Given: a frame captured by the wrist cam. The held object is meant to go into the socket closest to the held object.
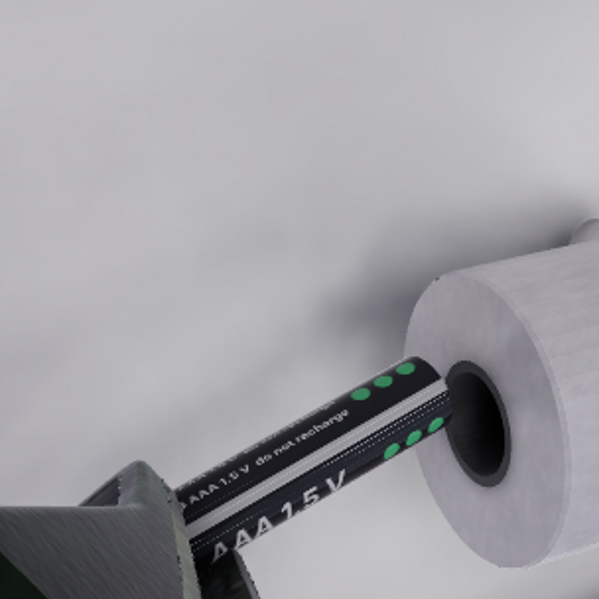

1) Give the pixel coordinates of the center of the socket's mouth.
x=475, y=424
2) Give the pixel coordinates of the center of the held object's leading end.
x=430, y=389
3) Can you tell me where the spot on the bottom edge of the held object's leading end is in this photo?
x=448, y=424
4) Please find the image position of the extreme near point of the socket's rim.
x=502, y=418
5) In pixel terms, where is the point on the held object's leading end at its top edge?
x=412, y=353
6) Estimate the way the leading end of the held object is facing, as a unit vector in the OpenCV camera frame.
[0.83, -0.49, 0.26]
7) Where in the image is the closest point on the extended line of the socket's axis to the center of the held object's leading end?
x=436, y=434
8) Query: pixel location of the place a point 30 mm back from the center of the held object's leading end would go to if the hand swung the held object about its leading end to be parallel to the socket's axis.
x=214, y=443
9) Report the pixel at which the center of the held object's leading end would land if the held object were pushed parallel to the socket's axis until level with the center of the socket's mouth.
x=469, y=379
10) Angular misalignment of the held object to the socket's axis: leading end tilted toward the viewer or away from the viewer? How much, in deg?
away, 1 degree
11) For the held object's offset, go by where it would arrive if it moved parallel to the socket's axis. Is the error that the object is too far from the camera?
No
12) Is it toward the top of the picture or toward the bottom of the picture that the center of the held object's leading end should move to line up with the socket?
down
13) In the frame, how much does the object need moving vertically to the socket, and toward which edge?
5.9 mm, toward the bottom edge
